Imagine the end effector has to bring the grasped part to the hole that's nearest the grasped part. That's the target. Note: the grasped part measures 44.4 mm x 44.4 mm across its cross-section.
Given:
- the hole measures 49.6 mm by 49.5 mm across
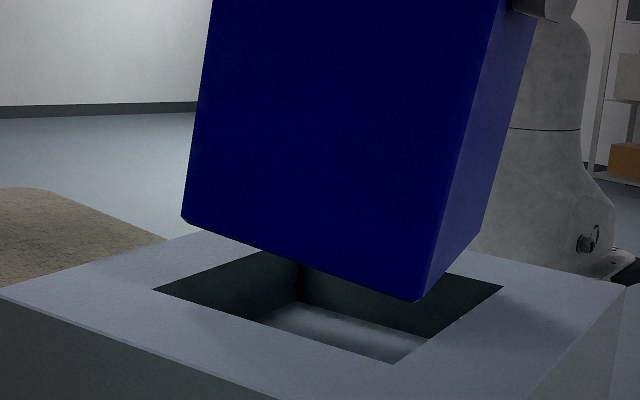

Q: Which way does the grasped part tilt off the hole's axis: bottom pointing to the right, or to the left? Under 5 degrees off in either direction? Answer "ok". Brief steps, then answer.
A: Bottom at [340, 228]
30 mm back along its center line: [374, 71]
If it were straight, that would be at [353, 66]
The difference has a component of 21.4 px to the right
At about 5.62 px/mm, that's 21.4 / 5.62 = 3.8 mm
Its tail end leans asin(3.8 / 30) = 7° that way, so its bottom points to the left
Final answer: Left
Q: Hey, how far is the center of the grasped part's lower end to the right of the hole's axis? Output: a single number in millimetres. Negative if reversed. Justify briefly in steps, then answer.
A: Bottom at [340, 228], hole at [336, 288]
Gap along the axis ≈ 11.8 mm
Pushed straight in, it lands at [335, 287]
Its miss has a component of 1.0 px to the left
Scale that way ≈ 5.25 px/mm
Offset = 1.0 / 5.25 = 0.2 mm
Final answer: -0.2
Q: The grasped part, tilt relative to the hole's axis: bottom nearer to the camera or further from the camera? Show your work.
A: If it were straight, the grasped part would be seen about 75° from end-on
It's seen about 70° from end-on
Its tail end leans 75 - 70 = 5° nearer to the camera, so its bottom points further from the camera
Final answer: Further
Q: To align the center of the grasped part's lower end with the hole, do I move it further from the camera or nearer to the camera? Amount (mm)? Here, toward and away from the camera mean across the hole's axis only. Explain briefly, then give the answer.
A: Bottom at [340, 228], hole at [336, 288]
Gap along the axis ≈ 11.8 mm
Pushed straight in, it lands at [335, 287]
Its miss has a component of 0.7 px further from the camera
Scale that way ≈ 1.7 px/mm
Offset = 0.7 / 1.7 = 0.4 mm
Final answer: 0.4 mm nearer
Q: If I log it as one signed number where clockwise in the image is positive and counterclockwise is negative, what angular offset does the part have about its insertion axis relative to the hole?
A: -9°
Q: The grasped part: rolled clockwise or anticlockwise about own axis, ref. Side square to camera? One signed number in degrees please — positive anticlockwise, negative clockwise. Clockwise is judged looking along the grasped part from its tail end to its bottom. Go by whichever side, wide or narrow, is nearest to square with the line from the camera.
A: -18
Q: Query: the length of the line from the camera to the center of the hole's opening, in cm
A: 15.8 cm
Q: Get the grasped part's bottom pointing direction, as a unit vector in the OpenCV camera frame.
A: [-0.19, 0.93, 0.32]
